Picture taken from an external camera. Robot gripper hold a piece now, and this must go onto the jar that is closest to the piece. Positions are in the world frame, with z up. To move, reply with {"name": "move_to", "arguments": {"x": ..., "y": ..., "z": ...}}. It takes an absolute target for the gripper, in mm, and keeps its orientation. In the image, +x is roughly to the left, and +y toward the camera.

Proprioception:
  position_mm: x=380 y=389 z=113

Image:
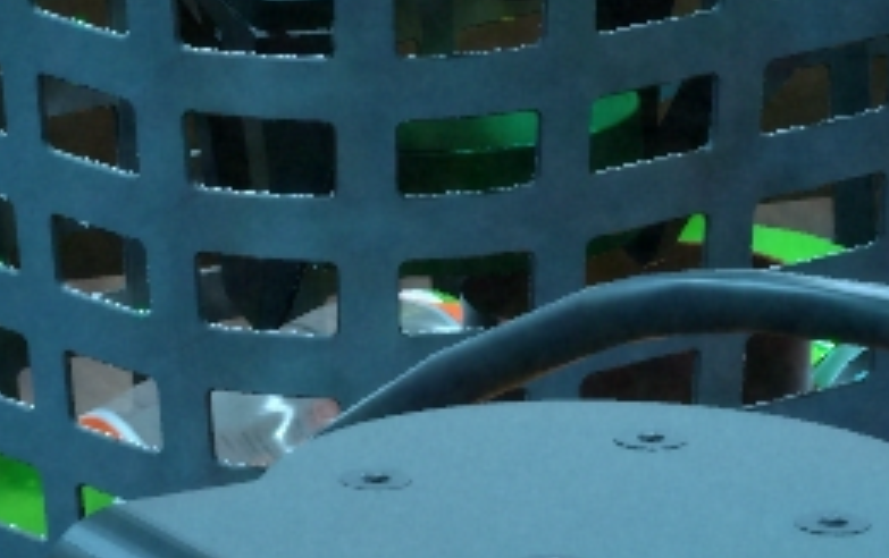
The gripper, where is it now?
x=380 y=389 z=113
